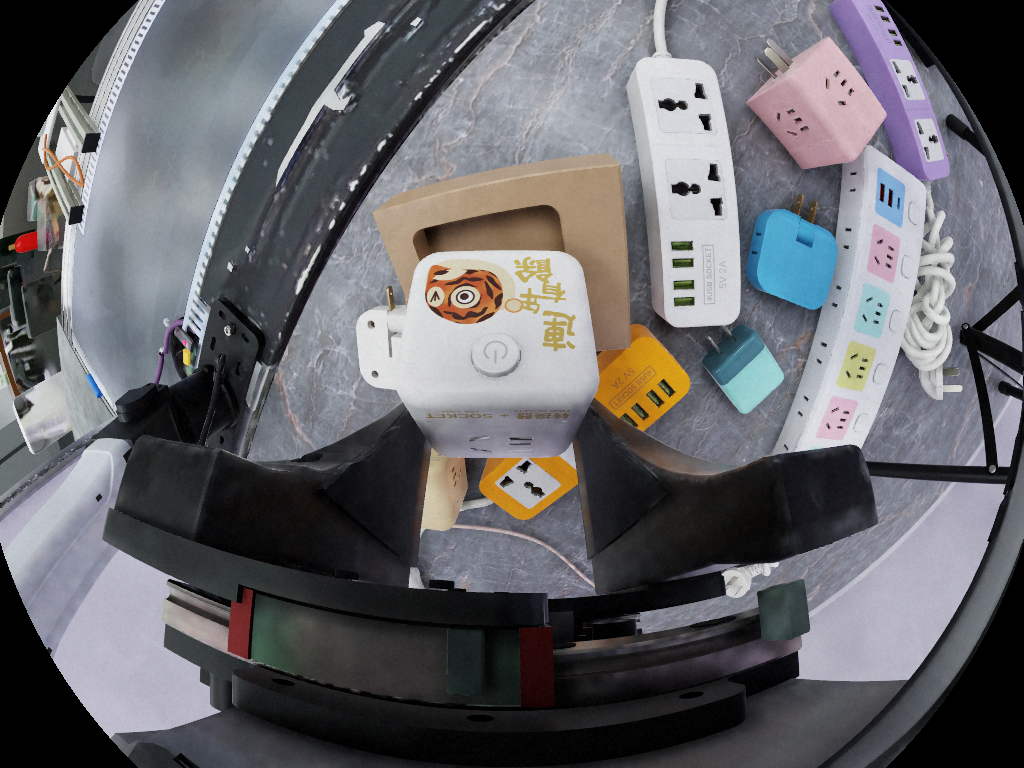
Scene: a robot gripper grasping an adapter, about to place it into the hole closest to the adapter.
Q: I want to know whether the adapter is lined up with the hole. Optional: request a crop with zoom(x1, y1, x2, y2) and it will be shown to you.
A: zoom(340, 70, 760, 490)
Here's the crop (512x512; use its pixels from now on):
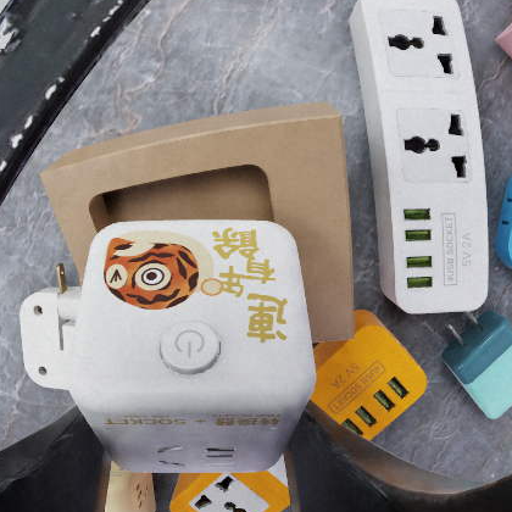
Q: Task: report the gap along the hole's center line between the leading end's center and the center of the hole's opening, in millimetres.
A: 15.0 mm
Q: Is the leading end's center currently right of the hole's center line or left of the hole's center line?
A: right
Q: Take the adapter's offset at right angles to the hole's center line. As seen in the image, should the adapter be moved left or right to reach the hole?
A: Left
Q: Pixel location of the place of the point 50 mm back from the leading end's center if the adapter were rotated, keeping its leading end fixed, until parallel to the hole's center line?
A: (172, 384)
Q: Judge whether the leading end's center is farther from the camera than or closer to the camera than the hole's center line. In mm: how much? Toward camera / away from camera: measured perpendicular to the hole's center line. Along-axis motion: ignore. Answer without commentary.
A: closer, 1.6 mm
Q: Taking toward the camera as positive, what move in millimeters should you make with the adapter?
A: -1.6 mm
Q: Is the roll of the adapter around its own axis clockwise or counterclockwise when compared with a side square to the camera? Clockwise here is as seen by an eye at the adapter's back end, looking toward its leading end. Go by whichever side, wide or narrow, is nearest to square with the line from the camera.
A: counterclockwise
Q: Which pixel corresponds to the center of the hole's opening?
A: (191, 259)
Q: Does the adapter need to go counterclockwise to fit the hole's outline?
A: Yes
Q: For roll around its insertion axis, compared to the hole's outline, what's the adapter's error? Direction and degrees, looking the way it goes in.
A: Clockwise 13°
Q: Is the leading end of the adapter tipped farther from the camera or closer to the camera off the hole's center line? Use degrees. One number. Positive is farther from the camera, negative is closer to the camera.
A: -18
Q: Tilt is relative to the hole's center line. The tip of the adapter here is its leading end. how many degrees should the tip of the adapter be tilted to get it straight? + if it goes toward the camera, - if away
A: -18°
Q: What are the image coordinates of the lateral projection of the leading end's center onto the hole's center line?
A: (186, 280)
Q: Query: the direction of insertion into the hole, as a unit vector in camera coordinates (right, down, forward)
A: [0.08, -0.69, 0.72]
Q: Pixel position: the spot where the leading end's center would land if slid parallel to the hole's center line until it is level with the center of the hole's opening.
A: (199, 257)
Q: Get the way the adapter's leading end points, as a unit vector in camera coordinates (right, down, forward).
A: [-0.01, -0.89, 0.45]
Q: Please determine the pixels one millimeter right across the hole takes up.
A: 2.8
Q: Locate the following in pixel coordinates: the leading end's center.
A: (195, 278)
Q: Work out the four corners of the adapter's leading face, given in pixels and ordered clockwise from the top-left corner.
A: (107, 219), (279, 217), (260, 324), (132, 325)
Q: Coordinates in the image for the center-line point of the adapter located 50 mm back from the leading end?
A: (193, 421)
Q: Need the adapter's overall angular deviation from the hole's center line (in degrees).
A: 20°
